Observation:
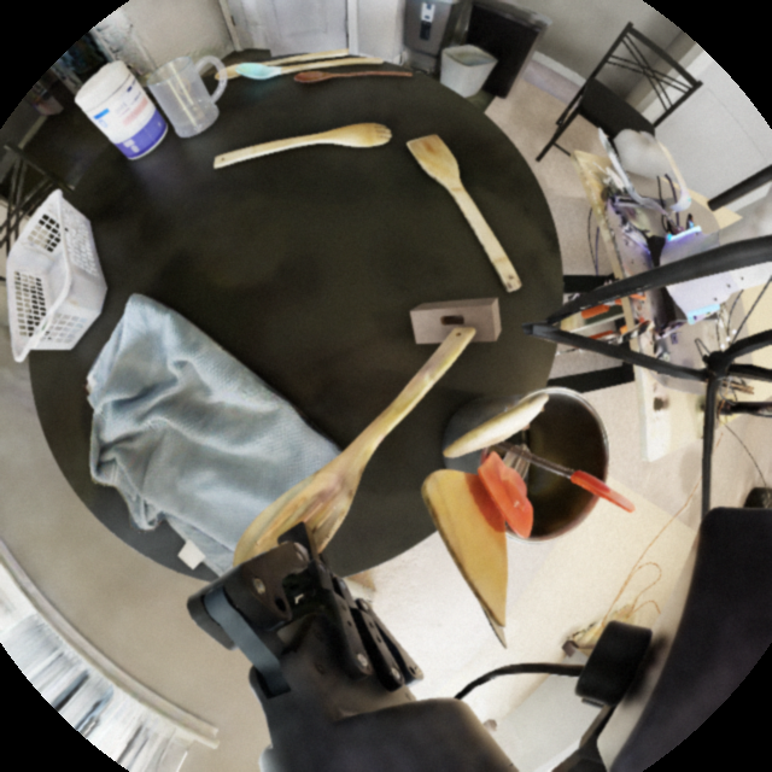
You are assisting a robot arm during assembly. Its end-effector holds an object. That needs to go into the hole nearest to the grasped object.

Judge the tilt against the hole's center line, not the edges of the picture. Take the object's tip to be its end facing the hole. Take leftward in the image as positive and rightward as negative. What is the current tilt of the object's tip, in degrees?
-8°

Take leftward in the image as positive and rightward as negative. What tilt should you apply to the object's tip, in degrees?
8°

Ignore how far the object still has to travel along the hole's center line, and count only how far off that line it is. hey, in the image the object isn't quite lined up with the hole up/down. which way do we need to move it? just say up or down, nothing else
up

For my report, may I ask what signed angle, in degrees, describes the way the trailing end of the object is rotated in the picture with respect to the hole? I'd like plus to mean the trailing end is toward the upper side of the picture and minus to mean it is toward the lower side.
-12°

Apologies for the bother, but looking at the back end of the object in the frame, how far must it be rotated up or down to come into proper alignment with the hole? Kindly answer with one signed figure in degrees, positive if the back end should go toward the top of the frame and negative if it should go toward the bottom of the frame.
+12°

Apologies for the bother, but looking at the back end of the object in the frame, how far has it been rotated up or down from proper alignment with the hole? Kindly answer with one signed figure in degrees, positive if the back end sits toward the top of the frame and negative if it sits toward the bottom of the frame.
-12°

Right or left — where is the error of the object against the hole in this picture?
Right

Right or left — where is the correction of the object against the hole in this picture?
Left

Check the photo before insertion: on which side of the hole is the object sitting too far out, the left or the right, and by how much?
The right, 17 mm
